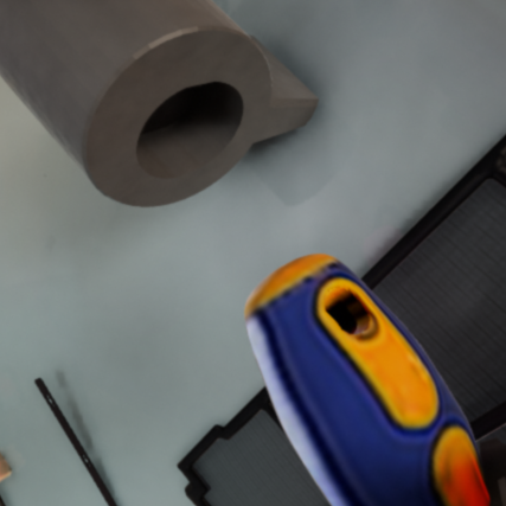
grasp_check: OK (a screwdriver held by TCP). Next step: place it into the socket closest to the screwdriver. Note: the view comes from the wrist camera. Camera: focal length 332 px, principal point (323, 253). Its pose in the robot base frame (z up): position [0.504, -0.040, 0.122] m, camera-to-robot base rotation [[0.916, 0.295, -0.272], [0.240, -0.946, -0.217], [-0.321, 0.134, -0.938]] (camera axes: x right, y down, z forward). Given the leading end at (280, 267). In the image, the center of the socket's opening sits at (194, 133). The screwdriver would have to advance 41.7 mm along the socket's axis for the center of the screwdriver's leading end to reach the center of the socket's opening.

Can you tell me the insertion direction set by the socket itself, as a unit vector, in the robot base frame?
[-0.87, 0.49, 0.00]
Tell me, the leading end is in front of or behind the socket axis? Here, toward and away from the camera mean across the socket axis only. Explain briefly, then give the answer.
Leading end at (280, 267), socket at (194, 133)
Gap along the axis ≈ 41.7 mm
Pushed straight in, it lands at (161, 138)
Its miss has a component of 18.3 px toward the viewer
Scale that way ≈ 2.8 px/mm
Offset = 18.3 / 2.8 = 6.5 mm
Answer: In front
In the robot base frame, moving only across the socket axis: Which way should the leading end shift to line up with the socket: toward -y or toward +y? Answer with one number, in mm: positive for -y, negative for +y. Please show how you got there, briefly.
Move to the right ≈ 6.8 mm, along [0.45, 0.80, -0.40]
Move away from the viewer ≈ 6.5 mm, along [-0.19, -0.35, -0.92]
y: 6.8 × 0.8 + 6.5 × -0.35 = 3.2 mm
Answer: -3.2
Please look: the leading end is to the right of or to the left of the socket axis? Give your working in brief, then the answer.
Leading end at (280, 267), socket at (194, 133)
Gap along the axis ≈ 41.7 mm
Pushed straight in, it lands at (161, 138)
Its miss has a component of 27.9 px to the left
Scale that way ≈ 4.12 px/mm
Offset = 27.9 / 4.12 = 6.8 mm
Answer: Left
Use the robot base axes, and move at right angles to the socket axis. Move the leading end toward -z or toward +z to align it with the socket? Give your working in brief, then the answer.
Move to the right ≈ 6.8 mm, along [0.45, 0.80, -0.40]
Move away from the viewer ≈ 6.5 mm, along [-0.19, -0.35, -0.92]
z: 6.8 × -0.4 + 6.5 × -0.92 = -8.7 mm
Answer: -z
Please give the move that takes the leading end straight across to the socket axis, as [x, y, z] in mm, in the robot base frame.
[1.8, 3.2, -8.7]
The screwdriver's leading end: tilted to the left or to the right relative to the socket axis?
Right
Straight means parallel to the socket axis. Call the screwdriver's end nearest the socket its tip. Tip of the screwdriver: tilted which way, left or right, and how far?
11° to the right
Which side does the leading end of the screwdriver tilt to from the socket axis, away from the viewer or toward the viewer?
Toward
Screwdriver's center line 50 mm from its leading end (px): (409, 476)
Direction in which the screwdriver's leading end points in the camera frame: [-0.53, -0.84, 0.09]
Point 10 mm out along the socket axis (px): (220, 160)
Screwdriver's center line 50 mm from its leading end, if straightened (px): (449, 451)
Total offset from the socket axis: 9.4 mm
